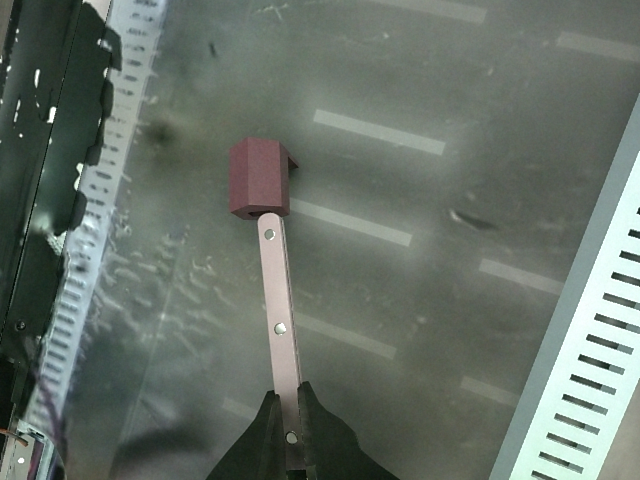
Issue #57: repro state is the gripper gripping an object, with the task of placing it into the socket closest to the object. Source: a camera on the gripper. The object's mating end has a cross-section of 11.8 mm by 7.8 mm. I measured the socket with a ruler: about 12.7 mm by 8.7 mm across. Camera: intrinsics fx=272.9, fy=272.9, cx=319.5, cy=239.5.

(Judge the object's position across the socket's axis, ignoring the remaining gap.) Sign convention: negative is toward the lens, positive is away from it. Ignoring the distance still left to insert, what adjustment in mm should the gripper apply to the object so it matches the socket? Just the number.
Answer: 7.7
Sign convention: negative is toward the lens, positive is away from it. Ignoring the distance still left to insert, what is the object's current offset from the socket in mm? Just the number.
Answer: -7.7
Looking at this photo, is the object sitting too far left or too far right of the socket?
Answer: It's sitting too far right.
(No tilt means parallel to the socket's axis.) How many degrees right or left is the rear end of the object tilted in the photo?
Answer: 4.1° right.
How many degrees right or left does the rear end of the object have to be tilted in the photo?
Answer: 4.1° left.
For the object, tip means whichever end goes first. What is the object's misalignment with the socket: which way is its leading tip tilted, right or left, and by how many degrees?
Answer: Left, 4.1 degrees
